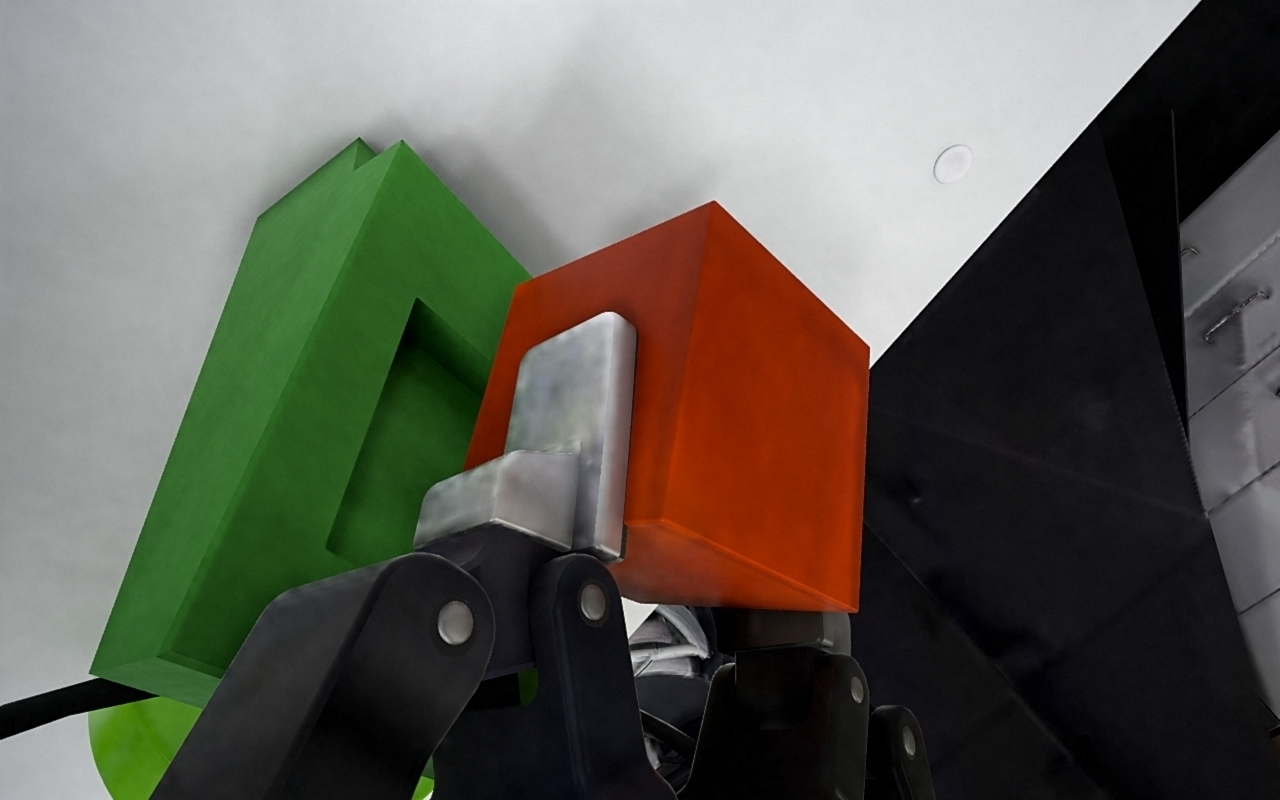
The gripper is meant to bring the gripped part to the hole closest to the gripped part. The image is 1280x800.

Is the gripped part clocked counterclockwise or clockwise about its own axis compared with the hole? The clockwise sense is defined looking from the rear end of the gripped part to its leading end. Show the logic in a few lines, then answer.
Across its leading end, its midline runs from (552, 573) to (603, 342)
Matched to the hole, that would run from (539, 567) to (613, 349)
So it's rolled about 8° counterclockwise
Final answer: counterclockwise

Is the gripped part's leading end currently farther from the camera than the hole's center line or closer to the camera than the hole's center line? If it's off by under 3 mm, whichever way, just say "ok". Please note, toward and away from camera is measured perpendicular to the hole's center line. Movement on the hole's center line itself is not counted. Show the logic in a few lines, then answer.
Leading end at (579, 449), hole at (481, 480)
Gap along the axis ≈ 12.5 mm
Pushed straight in, it lands at (532, 465)
Its miss has a component of 53.5 px farther from the camera
Scale that way ≈ 3.09 px/mm
Offset = 53.5 / 3.09 = 17.3 mm
Final answer: farther

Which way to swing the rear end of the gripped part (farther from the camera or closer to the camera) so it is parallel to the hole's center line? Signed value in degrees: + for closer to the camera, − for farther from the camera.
-15

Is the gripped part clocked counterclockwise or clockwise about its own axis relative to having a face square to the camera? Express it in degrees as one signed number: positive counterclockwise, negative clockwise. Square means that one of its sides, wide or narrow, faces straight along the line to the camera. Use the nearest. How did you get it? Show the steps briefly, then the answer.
Across its leading end, its midline runs from (552, 573) to (603, 342)
Square to the camera, that would run from (601, 573) to (558, 328)
So it's rolled about 29° clockwise
Final answer: -29

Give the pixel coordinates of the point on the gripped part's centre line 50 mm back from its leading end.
(786, 412)

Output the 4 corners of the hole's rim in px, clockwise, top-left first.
(416, 295), (577, 438), (545, 664), (323, 548)

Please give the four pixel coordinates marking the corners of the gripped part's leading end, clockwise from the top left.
(514, 284), (676, 389), (640, 604), (442, 535)

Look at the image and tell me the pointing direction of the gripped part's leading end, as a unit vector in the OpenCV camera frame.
[-0.72, 0.17, 0.67]

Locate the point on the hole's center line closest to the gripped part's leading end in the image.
(531, 463)

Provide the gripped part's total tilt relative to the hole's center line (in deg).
16 degrees
